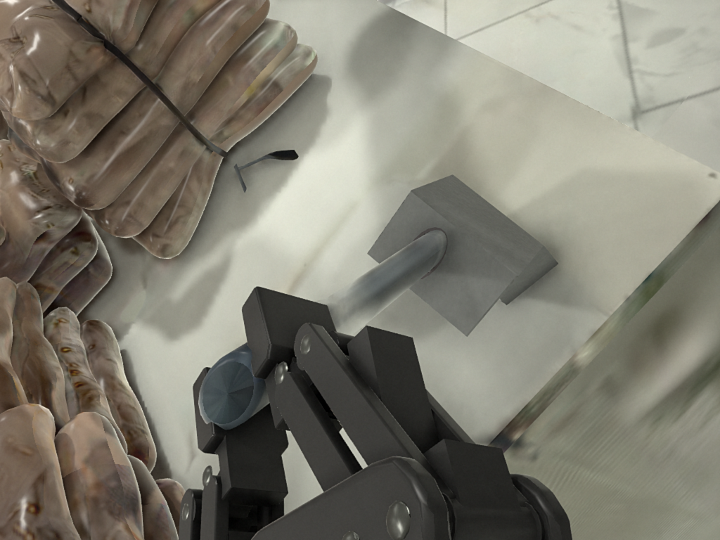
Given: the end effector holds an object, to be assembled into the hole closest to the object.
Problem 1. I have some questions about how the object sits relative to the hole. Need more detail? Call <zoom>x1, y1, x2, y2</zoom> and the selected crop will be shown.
<zoom>340, 190, 470, 320</zoom>
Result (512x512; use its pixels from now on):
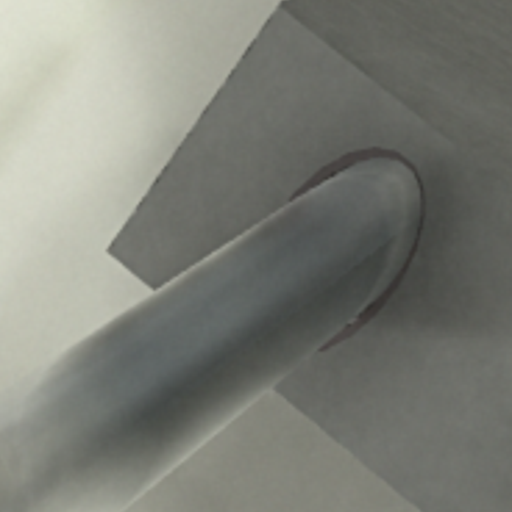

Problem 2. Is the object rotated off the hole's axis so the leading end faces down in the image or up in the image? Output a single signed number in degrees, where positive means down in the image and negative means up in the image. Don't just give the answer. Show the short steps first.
Leading end at [351, 241]
50 mm back along its center line: [165, 377]
If it were straight, that would be at [155, 369]
The difference has a component of 6.1 px down in the image
At about 11.85 px/mm, that's 6.1 / 11.85 = 0.5 mm
Its back end leans asin(0.5 / 50) = 1° that way, so its leading end points up in the image
So: -1

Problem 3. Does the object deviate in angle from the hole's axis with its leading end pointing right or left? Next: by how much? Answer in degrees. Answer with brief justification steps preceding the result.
Leading end at [351, 241]
50 mm back along its center line: [165, 377]
If it were straight, that would be at [155, 369]
The difference has a component of 10.1 px right
At about 11.55 px/mm, that's 10.1 / 11.55 = 0.9 mm
Its back end leans asin(0.9 / 50) = 1° that way, so its leading end points left
So: 1° left

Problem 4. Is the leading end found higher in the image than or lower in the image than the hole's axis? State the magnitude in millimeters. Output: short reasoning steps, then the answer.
Leading end at [351, 241], hole at [336, 252]
Gap along the axis ≈ 3.3 mm
Pushed straight in, it lands at [362, 235]
Its miss has a component of 20.0 px up in the image
Scale that way ≈ 9.83 px/mm
Offset = 20.0 / 9.83 = 2.0 mm
So: 2.0 mm higher

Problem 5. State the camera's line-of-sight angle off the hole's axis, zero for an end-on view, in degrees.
23
